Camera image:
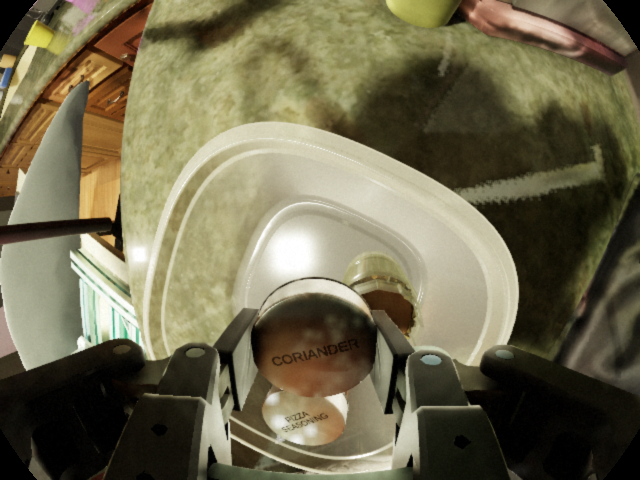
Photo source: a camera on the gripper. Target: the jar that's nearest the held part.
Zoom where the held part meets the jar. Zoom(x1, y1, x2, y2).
zoom(150, 140, 490, 480)
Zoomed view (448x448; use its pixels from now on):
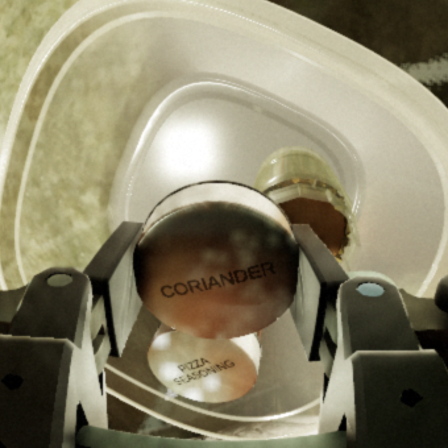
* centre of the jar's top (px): (301, 251)
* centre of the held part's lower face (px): (217, 252)
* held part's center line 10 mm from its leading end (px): (217, 271)
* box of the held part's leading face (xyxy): [140, 179, 294, 311]
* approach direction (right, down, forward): [0.18, -0.11, 0.98]
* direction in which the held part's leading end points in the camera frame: [-0.01, -0.17, 0.99]
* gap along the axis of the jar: 8.7 mm
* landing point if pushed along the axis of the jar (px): (223, 240)
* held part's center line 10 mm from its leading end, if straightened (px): (210, 269)

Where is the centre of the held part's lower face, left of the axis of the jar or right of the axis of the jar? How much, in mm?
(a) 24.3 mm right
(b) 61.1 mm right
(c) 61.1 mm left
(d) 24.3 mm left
d

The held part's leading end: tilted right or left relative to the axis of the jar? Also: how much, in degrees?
left, 11°

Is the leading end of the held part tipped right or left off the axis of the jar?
left

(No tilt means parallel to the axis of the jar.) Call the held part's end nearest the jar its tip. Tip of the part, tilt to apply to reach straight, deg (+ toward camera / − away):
-2°

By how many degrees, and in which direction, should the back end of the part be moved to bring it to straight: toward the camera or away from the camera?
2°, toward the camera
